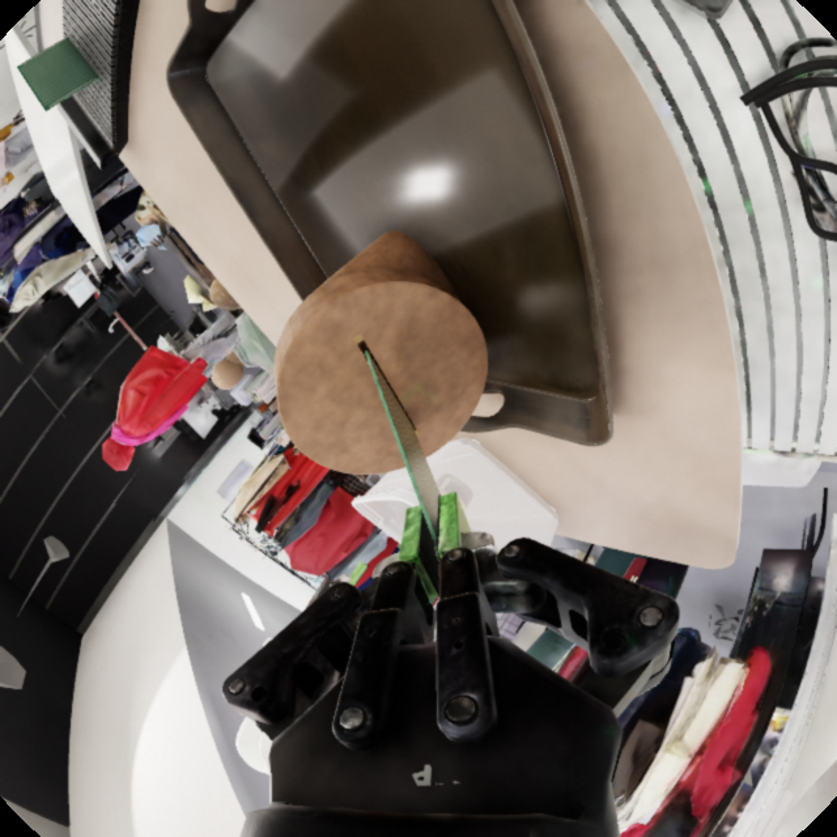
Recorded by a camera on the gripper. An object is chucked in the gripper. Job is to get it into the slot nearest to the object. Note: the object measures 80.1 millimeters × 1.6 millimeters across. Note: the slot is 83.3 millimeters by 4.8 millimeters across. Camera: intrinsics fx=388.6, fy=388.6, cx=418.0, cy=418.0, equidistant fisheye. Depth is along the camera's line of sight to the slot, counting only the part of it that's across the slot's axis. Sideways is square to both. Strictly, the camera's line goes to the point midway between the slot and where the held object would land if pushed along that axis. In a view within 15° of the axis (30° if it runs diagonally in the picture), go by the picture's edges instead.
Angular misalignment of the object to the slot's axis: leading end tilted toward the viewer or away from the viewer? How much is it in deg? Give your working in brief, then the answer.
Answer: Leading end at (391, 393)
50 mm back along its center line: (415, 455)
If it were straight, that would be at (419, 441)
The difference has a component of 11.3 px away from the viewer
At about 1.31 px/mm, that's 11.3 / 1.31 = 8.6 mm
Its back end leans asin(8.6 / 50) = 10° that way, so its leading end points toward the viewer
So: 10° toward
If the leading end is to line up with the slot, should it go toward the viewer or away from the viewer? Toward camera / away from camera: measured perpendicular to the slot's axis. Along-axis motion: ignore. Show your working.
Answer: Leading end at (391, 393), slot at (389, 391)
Gap along the axis ≈ 7.0 mm
Pushed straight in, it lands at (388, 387)
Its miss has a component of 3.8 px toward the viewer
Scale that way ≈ 1.26 px/mm
Offset = 3.8 / 1.26 = 3.0 mm
So: Away
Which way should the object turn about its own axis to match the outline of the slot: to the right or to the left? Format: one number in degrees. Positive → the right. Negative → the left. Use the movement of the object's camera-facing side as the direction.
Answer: -1
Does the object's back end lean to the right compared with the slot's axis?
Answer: No
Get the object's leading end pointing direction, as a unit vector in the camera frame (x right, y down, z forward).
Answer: [-0.31, -0.72, 0.62]
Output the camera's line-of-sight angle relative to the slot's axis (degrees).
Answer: 36
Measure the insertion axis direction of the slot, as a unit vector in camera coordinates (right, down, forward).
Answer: [-0.35, -0.56, 0.75]
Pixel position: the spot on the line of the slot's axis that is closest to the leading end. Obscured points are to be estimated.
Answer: (392, 396)
